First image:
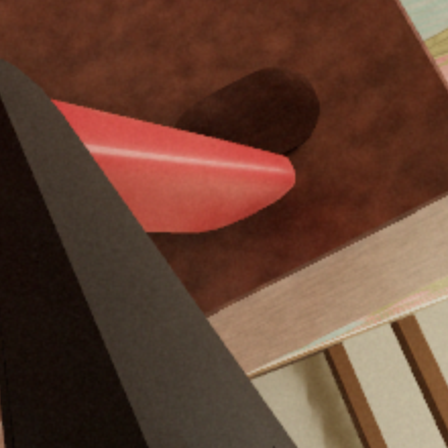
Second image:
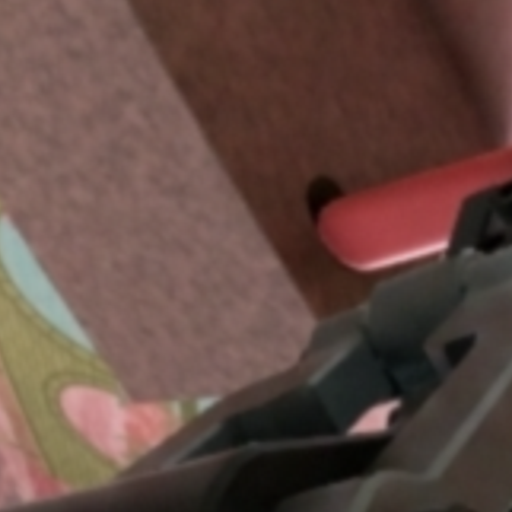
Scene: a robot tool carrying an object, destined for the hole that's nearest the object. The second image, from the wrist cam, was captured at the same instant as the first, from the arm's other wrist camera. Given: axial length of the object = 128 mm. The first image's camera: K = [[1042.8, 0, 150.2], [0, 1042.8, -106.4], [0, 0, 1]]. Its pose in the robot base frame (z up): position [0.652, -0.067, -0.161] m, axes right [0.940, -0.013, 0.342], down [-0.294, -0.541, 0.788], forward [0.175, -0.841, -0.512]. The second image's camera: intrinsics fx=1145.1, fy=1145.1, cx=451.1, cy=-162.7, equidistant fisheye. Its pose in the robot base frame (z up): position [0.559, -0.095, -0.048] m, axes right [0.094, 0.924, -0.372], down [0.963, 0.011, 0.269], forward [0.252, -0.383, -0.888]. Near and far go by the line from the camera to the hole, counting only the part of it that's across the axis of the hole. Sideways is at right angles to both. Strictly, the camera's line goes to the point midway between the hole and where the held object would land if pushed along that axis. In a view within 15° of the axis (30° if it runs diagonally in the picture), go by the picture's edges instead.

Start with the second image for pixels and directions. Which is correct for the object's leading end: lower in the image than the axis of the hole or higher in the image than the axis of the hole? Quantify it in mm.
Lower, 3.0 mm
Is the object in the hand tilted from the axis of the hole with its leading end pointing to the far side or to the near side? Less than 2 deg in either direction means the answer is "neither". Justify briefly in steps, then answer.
Leading end at [328, 242]
20 mm back along its center line: [411, 218]
If it were straight, that would be at [419, 221]
The difference has a component of 6.3 px to the near side
At about 3.43 px/mm, that's 6.3 / 3.43 = 1.8 mm
Its tail end leans asin(1.8 / 20) = 5° that way, so its leading end points to the far side
=> Far side
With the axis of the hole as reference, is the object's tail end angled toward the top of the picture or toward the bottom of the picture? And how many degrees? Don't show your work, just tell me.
Up, 3 deg
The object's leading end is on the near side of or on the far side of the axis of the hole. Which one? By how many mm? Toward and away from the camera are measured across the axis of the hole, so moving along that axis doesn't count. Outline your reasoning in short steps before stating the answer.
The second image: leading end at [328, 242], hole at [338, 223]
The first image: leading end at [255, 196], hole at [243, 126]
Let g be the gap along the axis, d the offset away from the second image's camera, and s the offset downward in the second image
s ≈ 3.0 mm
In the second image it looks -2.4 mm out along the axis: 0.78 g + 0.62 d - 0.01 s = -2.4
In the first image it looks 6.1 mm across the axis (down is positive): -0.85 d - 0.53 s = 6.1
Solving: g = 4.2 mm, d = -9.0 mm
=> Near side, 9.0 mm
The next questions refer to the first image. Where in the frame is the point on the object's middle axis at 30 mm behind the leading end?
[145, 181]
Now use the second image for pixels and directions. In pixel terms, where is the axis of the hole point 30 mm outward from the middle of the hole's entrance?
[472, 191]
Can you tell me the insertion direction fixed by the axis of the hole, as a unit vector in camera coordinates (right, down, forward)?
[-0.82, 0.36, 0.45]
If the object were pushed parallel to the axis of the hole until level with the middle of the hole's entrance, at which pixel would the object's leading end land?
[311, 245]
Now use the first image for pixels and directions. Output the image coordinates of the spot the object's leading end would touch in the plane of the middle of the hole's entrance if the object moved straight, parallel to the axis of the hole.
[265, 201]
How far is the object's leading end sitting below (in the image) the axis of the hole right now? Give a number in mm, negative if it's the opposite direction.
6.5
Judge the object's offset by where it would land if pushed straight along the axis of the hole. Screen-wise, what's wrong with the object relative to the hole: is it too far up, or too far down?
It's too far down on the screen.
